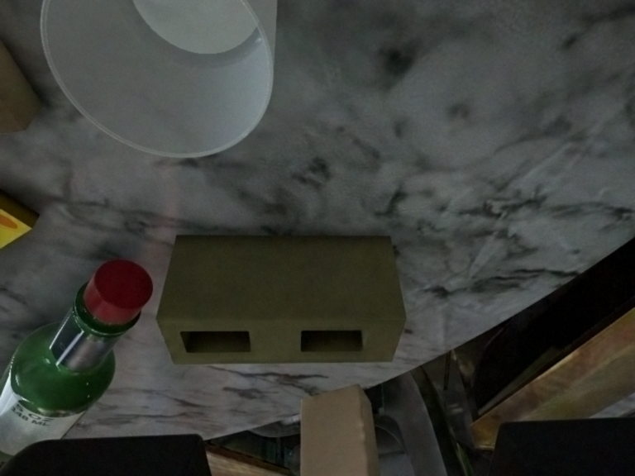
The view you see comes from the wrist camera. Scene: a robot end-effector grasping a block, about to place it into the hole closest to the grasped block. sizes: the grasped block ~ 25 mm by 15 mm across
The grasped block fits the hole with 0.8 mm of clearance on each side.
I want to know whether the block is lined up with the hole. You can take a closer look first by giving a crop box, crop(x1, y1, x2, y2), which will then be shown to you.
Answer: crop(230, 246, 460, 476)
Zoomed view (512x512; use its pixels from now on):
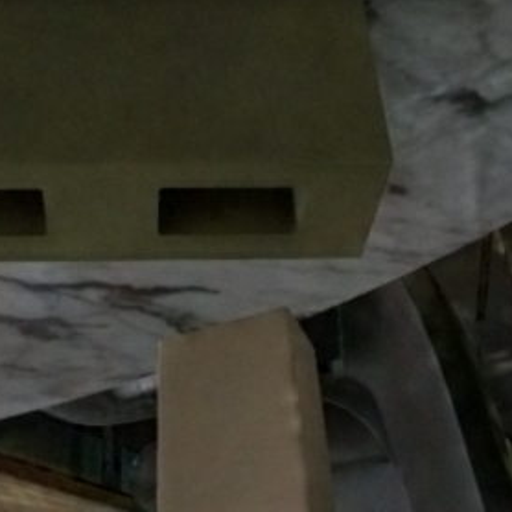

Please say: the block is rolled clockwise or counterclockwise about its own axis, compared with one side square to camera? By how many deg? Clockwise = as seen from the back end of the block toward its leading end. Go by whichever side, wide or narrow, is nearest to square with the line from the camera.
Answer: Counterclockwise, 20°

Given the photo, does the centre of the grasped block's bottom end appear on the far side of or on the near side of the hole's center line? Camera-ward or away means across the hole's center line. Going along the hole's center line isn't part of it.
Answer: Far side

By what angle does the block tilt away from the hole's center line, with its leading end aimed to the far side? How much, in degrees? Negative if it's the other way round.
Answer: 10

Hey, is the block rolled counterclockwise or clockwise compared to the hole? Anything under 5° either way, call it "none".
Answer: Counterclockwise

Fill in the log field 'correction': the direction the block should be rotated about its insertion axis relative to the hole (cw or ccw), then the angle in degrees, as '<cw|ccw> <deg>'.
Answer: cw 25
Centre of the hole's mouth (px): (231, 211)
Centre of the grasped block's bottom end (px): (236, 343)
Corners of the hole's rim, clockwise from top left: (159, 187), (309, 186), (298, 233), (157, 235)
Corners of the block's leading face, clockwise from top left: (156, 338), (287, 303), (315, 347), (189, 380)
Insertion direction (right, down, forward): [-0.03, -0.73, 0.68]
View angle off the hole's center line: 60°
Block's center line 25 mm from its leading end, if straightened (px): (246, 492)
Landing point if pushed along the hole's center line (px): (230, 250)
